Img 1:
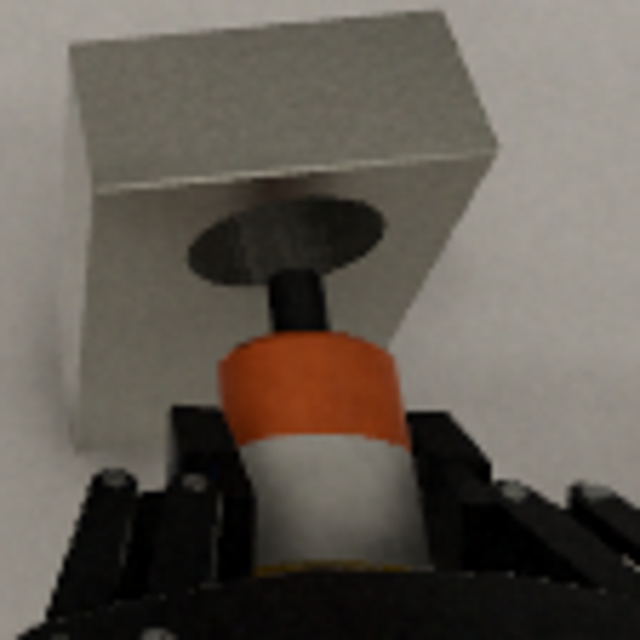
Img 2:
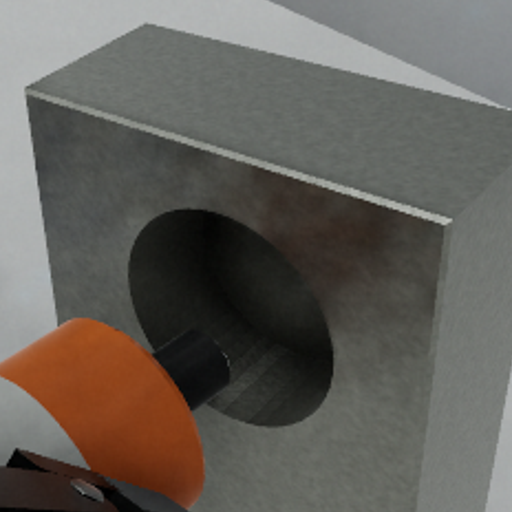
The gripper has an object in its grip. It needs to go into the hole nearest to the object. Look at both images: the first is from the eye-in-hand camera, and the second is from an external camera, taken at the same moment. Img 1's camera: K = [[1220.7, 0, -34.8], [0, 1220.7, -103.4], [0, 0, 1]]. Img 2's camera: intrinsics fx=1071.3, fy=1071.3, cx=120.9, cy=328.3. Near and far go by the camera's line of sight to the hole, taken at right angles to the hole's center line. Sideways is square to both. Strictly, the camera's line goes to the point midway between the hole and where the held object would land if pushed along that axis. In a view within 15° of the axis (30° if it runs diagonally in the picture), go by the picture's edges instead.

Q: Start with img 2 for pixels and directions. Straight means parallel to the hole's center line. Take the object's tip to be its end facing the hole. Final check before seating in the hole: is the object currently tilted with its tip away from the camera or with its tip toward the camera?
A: It is tilted with its tip 5.9° toward the camera.
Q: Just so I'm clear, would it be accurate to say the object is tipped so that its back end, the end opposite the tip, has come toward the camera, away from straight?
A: No
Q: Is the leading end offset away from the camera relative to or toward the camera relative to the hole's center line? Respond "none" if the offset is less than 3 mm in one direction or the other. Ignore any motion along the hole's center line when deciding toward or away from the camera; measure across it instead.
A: none
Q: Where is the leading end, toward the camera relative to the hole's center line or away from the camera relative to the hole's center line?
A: Away
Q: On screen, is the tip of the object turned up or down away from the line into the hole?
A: down
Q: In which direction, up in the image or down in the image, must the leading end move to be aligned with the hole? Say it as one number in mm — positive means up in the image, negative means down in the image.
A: 2
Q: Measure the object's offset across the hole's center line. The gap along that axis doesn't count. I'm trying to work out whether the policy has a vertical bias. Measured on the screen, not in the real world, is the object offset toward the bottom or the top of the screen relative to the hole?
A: Bottom
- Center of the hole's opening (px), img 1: (285, 244)
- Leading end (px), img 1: (294, 278)
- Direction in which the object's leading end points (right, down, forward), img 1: [0.05, -0.77, 0.64]
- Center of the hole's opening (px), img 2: (224, 322)
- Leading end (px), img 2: (207, 358)
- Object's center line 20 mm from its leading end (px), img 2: (91, 439)
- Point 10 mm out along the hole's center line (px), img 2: (177, 362)
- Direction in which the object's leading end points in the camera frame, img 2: [0.74, -0.47, 0.49]
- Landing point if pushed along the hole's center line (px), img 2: (229, 340)
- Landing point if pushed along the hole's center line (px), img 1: (287, 251)
